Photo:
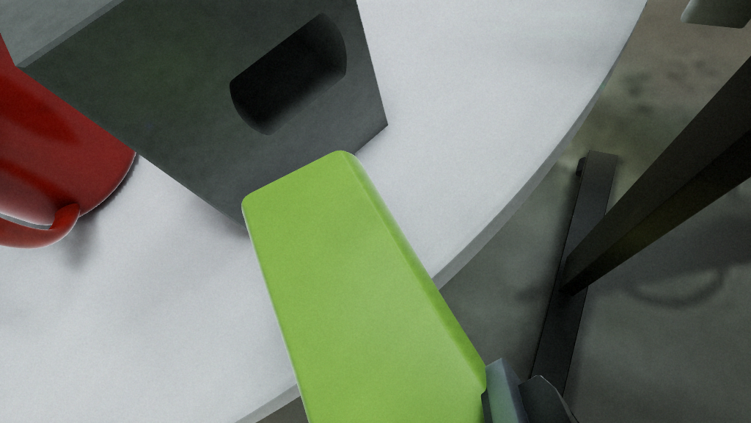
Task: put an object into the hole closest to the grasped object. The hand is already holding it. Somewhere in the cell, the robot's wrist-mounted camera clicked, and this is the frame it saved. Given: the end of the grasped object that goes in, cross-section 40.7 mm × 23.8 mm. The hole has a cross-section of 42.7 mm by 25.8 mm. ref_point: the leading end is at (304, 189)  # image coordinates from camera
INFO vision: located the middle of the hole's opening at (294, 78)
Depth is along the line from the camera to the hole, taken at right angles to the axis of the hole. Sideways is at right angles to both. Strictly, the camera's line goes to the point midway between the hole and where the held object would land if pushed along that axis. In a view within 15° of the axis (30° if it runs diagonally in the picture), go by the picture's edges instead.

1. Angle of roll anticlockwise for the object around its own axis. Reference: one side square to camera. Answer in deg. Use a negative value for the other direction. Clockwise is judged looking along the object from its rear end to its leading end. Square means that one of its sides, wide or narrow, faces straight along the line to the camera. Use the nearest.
+7
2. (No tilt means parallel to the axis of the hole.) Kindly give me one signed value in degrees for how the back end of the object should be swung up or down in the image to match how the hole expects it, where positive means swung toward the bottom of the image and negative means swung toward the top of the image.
-16°
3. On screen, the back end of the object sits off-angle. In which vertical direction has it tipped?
Down
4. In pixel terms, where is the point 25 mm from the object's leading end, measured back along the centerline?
(336, 261)
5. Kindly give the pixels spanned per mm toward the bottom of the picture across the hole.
3.1
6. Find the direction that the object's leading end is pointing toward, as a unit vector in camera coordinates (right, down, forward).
[-0.43, -0.82, 0.37]
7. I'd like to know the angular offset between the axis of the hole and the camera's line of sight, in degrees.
42°
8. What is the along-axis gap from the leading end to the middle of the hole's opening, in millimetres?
30 mm
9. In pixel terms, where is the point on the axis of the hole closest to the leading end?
(350, 126)
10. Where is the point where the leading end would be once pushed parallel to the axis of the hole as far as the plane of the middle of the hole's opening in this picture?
(255, 136)
